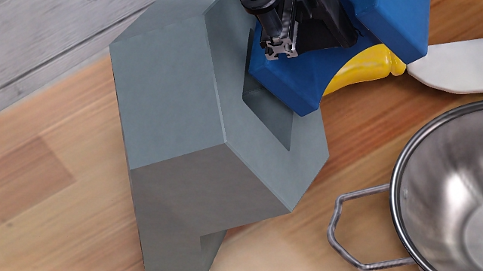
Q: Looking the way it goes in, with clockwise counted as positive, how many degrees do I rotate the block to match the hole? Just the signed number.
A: -3.2
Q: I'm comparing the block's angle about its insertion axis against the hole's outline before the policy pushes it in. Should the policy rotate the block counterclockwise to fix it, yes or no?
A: Yes.
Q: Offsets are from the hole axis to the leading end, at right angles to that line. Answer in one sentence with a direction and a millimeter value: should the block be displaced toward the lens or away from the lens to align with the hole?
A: It should be displaced 5.6 mm toward the lens.
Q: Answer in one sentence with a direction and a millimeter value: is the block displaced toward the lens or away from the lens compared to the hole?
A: It is displaced 5.6 mm away from the lens.
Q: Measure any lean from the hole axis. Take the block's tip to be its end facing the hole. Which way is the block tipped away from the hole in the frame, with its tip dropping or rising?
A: dropping
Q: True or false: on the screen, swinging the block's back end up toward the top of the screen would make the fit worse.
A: True
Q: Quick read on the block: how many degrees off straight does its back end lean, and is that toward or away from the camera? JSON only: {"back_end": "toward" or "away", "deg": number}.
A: {"back_end": "toward", "deg": 7.9}
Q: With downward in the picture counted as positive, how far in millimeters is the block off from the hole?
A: -7.1 mm
